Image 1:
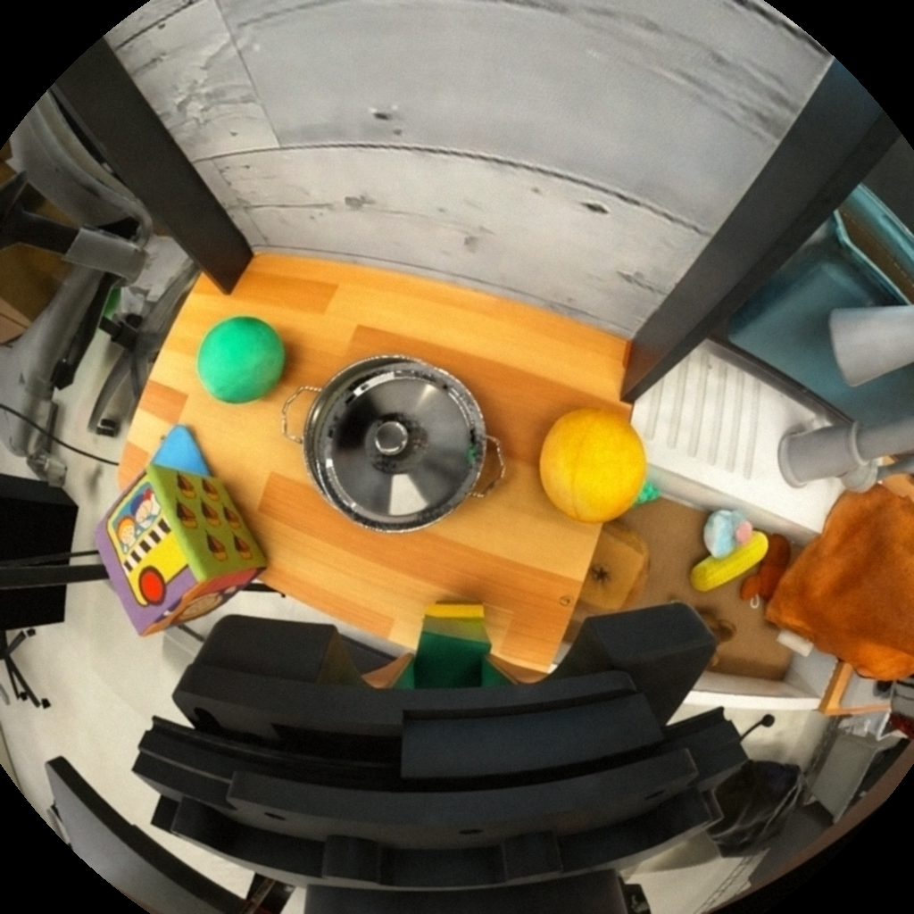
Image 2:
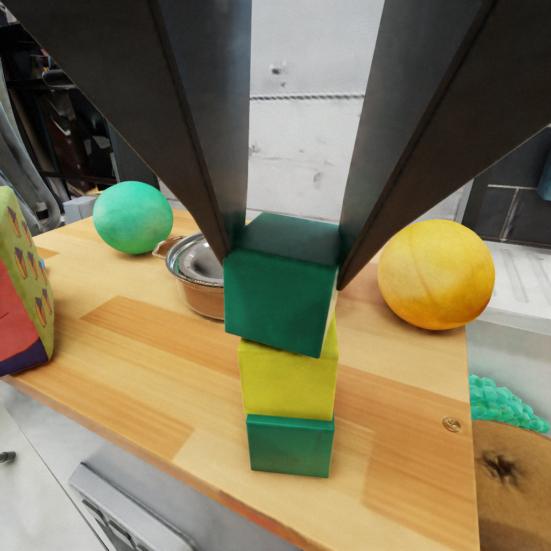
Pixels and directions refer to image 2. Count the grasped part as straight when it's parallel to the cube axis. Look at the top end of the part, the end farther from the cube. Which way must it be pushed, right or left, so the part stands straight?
Left

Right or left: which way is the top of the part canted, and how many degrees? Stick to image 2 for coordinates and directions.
Right, 5 degrees

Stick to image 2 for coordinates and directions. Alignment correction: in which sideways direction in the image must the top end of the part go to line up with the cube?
Left

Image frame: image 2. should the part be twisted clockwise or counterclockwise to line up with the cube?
counterclockwise

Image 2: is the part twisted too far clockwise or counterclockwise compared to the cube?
clockwise

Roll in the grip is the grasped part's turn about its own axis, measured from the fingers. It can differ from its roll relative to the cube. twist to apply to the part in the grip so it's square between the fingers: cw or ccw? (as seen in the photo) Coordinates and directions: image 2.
ccw

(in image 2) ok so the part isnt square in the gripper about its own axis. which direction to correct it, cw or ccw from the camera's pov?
ccw

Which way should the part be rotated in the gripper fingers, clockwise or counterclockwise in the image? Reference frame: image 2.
Counterclockwise

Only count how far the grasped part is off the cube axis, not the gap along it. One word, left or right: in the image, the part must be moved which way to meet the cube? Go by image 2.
right
